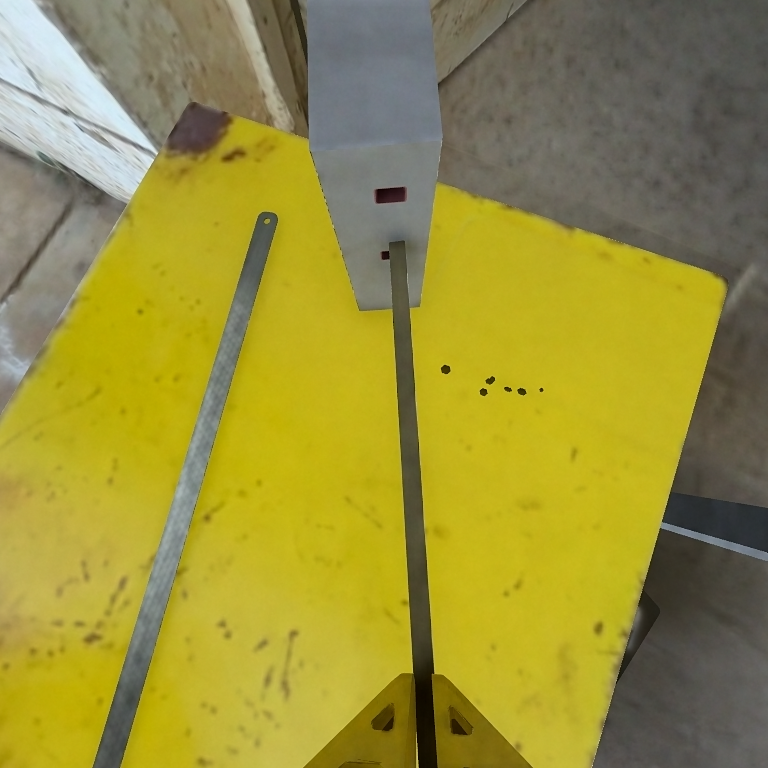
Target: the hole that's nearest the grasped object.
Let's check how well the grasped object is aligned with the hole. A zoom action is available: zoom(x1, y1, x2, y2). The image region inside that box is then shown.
zoom(340, 180, 480, 320)
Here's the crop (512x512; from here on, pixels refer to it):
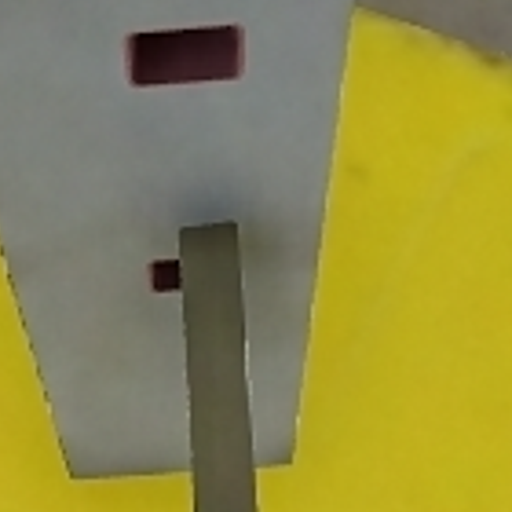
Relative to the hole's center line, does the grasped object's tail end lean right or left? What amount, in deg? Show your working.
Leading end at (208, 230)
20 mm back along its center line: (219, 410)
If it were straight, that would be at (220, 411)
The difference has a component of 0.5 px left
At about 10.0 px/mm, that's 0.5 / 10.0 = 0.0 mm
Its tail end leans asin(0.0 / 20) = 0° that way
Answer: 0°
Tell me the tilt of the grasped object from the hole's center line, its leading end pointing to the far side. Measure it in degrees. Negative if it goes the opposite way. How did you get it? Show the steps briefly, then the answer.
Leading end at (208, 230)
20 mm back along its center line: (219, 410)
If it were straight, that would be at (220, 411)
The difference has a component of 1.3 px to the near side
At about 4.41 px/mm, that's 1.3 / 4.41 = 0.3 mm
Its tail end leans asin(0.3 / 20) = 1° that way, so its leading end points to the far side
Answer: 1
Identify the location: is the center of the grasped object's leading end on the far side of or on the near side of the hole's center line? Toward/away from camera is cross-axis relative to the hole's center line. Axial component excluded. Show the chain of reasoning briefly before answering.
Leading end at (208, 230), hole at (194, 274)
Gap along the axis ≈ 1.1 mm
Pushed straight in, it lands at (207, 221)
Its miss has a component of 51.6 px to the near side
Scale that way ≈ 5.31 px/mm
Offset = 51.6 / 5.31 = 9.7 mm
Answer: near side
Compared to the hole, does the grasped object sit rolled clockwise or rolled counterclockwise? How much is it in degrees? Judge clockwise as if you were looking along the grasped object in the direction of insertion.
Unclear from this view: probably between 7° clockwise and 21° counterclockwise. A closer look or another angle would help.
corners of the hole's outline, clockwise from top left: (150, 261), (236, 255), (236, 286), (153, 292)
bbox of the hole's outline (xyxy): [150, 255, 236, 292]
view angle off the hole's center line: 59°
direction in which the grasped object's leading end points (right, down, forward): [-0.05, -0.98, 0.20]
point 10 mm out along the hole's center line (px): (199, 357)
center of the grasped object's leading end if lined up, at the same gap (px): (194, 282)
